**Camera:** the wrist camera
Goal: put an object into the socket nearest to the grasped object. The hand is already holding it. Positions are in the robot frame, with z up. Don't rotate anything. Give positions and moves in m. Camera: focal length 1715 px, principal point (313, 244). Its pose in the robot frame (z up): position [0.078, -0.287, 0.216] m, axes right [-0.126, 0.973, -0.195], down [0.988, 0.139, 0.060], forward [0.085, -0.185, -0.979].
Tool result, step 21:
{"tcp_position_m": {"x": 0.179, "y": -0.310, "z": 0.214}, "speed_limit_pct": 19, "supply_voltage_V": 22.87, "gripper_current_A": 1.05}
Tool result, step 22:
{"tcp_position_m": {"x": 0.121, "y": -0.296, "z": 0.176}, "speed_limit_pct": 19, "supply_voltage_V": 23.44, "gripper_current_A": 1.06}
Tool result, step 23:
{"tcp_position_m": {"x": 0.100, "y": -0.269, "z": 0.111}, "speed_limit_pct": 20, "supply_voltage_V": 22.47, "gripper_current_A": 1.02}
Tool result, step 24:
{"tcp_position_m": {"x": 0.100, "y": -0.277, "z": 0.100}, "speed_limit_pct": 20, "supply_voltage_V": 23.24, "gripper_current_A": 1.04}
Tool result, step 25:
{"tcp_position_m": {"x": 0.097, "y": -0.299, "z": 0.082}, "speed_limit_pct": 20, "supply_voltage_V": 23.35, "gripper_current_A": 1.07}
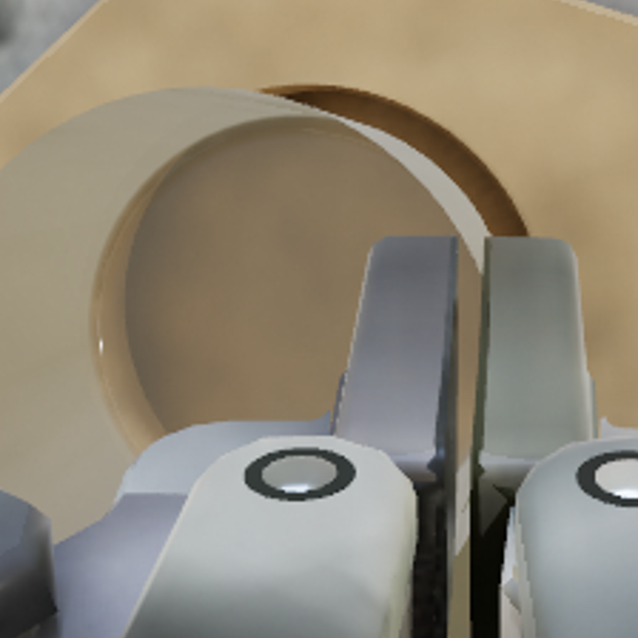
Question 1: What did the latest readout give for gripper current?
1.07 A

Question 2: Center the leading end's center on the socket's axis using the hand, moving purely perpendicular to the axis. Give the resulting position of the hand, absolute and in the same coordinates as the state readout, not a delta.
{"x": 0.097, "y": -0.299, "z": 0.082}
